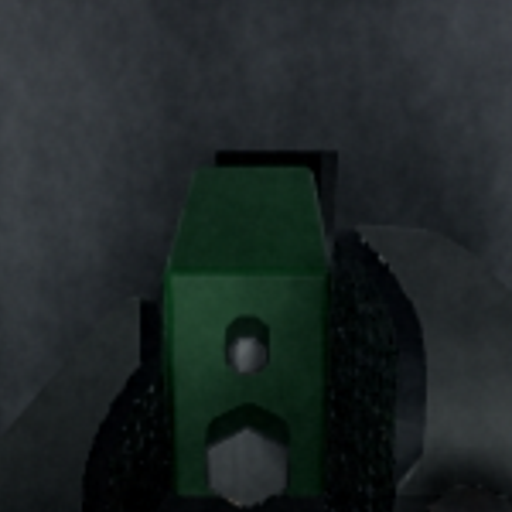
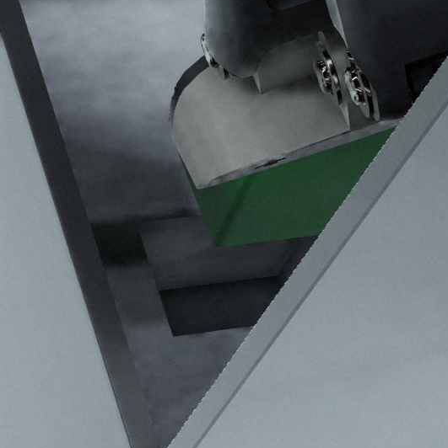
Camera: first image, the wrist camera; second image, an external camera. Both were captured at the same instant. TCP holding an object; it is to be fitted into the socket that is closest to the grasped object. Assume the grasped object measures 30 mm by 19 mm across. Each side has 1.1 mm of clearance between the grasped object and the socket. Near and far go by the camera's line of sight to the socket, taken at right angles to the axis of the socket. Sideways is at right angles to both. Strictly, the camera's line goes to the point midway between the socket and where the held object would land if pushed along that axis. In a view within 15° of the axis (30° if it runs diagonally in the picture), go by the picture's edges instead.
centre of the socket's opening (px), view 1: (274, 239)
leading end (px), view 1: (252, 255)
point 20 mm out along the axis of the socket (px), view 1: (282, 280)
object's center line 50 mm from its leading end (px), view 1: (248, 391)
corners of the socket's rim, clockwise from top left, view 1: (214, 150), (338, 150), (330, 322), (215, 323)
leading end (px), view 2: (280, 191)
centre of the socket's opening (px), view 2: (247, 267)
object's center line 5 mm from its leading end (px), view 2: (289, 173)
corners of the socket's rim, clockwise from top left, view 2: (134, 222), (319, 200), (358, 312), (172, 337)
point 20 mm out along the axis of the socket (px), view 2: (282, 202)
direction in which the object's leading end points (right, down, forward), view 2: [-0.32, 0.55, 0.77]
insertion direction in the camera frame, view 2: [-0.32, 0.50, 0.80]
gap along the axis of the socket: 15.3 mm
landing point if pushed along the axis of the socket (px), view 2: (253, 241)
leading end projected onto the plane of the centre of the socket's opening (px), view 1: (249, 226)

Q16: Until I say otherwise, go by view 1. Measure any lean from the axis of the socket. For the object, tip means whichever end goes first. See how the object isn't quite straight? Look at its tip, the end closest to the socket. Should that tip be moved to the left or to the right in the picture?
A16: Left

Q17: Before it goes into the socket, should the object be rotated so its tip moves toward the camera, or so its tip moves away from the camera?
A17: It should be rotated so its tip moves toward the camera.

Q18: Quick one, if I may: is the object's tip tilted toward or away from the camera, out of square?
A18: Away

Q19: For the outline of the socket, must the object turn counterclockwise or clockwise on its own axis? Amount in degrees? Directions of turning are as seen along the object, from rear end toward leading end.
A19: clockwise, 1°

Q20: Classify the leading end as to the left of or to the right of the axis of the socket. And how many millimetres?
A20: left, 4.1 mm

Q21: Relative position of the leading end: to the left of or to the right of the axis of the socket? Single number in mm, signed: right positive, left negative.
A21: -4.1

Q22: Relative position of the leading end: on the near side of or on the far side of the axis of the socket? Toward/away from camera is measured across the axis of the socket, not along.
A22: near side

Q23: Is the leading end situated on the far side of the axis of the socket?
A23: no

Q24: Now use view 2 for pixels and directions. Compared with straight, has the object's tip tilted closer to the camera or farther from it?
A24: Closer to the camera.
